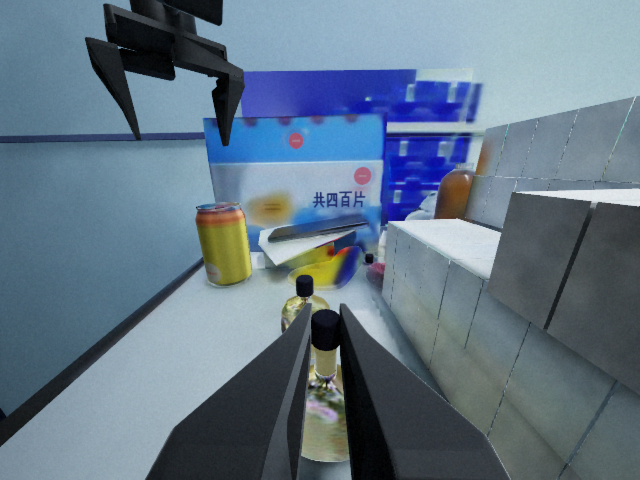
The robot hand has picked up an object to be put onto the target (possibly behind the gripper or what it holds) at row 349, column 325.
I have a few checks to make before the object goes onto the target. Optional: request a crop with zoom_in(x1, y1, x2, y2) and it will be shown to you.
zoom_in(280, 290, 380, 390)
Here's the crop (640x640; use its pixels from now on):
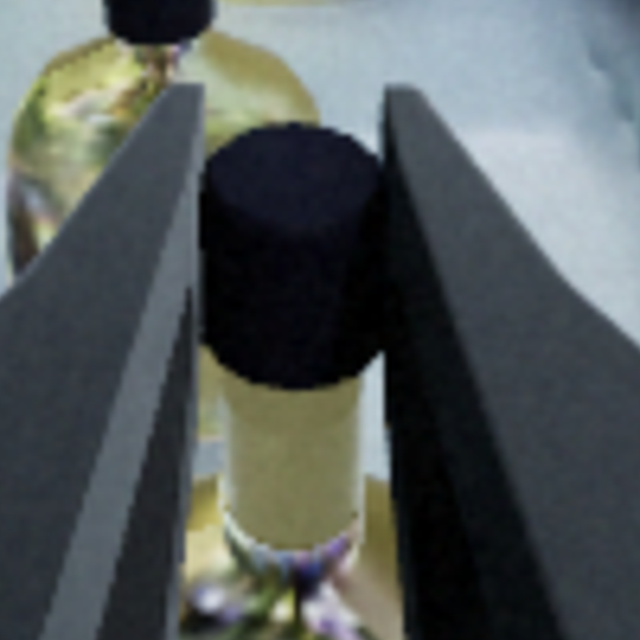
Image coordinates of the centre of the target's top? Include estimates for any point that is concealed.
(291, 377)
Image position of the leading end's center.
(294, 325)
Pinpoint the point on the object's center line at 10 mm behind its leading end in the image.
(294, 215)
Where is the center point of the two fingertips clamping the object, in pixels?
(293, 143)
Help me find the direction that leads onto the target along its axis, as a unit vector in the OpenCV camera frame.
[0.02, 0.95, 0.32]
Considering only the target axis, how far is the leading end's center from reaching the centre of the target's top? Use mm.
6 mm
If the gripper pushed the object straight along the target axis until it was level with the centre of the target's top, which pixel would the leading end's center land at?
(295, 383)
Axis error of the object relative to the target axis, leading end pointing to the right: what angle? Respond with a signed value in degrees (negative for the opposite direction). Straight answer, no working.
-1.0
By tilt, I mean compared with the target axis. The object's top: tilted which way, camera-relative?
Away from the camera.
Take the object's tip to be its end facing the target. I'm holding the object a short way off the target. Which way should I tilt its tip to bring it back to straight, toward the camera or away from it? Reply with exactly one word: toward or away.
away
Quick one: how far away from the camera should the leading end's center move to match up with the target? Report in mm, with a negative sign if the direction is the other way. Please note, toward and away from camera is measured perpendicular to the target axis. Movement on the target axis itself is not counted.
1
